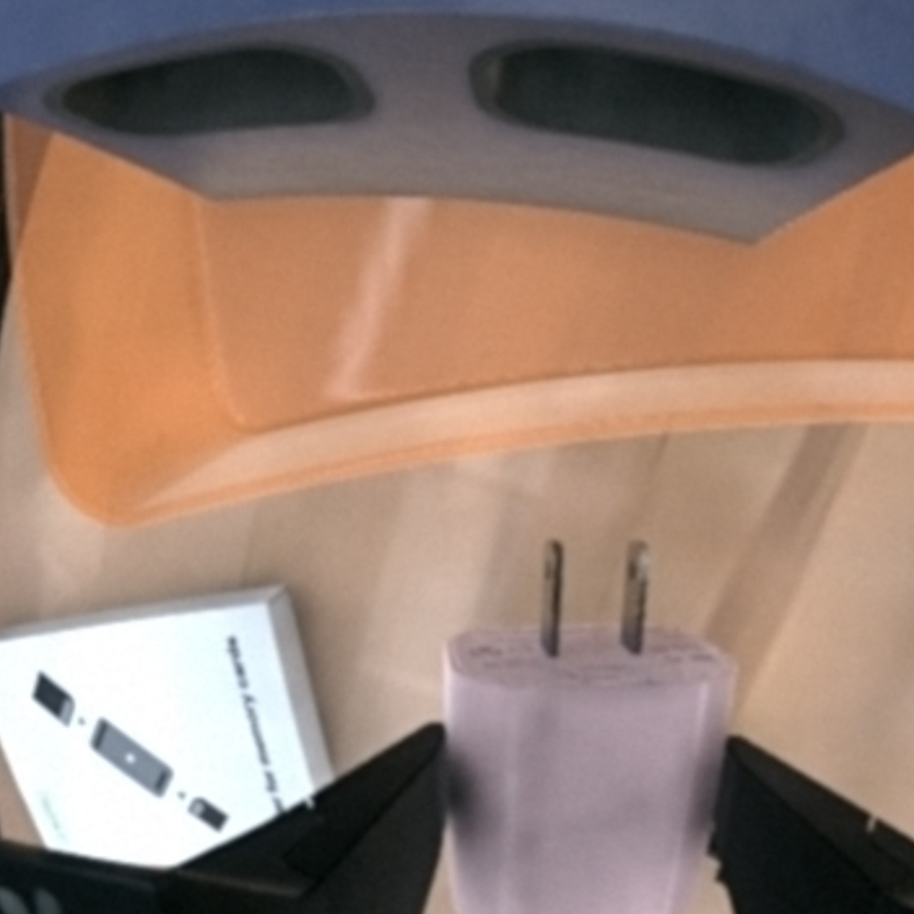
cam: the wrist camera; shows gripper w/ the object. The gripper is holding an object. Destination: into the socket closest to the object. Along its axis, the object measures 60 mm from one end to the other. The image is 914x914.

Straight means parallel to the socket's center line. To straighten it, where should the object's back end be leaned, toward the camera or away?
It should be leaned away from the camera.
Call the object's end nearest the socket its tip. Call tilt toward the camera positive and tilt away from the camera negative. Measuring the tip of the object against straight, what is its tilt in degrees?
-3°
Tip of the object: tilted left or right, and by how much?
Left by 6°
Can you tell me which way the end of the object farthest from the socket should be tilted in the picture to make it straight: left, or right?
Left
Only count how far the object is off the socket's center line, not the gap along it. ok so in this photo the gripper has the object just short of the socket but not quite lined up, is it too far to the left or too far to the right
too far to the right
